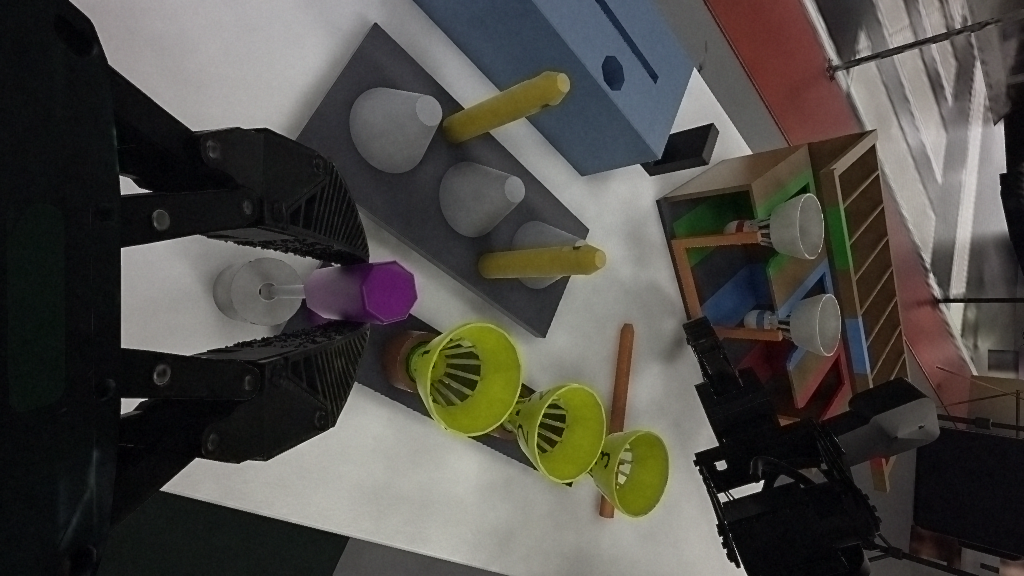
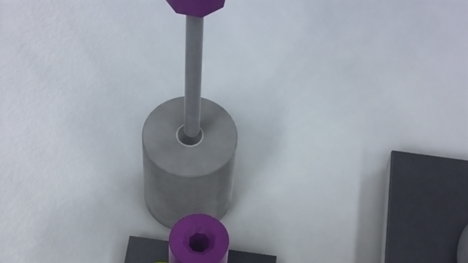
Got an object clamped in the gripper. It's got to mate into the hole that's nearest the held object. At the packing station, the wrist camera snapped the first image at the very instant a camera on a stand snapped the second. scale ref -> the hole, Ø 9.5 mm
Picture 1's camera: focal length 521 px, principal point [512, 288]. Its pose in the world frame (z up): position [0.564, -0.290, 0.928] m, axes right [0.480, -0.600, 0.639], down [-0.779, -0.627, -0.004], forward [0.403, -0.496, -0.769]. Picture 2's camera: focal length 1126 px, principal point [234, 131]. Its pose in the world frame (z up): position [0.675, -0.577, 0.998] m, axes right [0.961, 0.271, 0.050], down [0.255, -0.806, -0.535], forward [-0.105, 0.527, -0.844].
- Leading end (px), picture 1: [273, 291]
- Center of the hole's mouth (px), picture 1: [268, 291]
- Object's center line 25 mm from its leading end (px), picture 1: [287, 291]
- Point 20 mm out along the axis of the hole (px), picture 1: [279, 291]
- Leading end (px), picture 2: [191, 132]
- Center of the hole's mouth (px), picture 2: [189, 134]
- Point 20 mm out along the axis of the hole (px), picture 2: [190, 106]
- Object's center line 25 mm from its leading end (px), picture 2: [192, 95]
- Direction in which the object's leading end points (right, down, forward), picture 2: [-0.05, 0.54, 0.84]
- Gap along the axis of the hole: 4 mm
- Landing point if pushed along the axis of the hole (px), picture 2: [191, 138]
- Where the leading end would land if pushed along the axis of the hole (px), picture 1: [271, 291]
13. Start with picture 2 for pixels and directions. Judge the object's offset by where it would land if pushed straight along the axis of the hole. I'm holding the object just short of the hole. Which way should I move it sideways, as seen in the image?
Left.
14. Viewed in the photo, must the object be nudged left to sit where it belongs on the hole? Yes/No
Yes
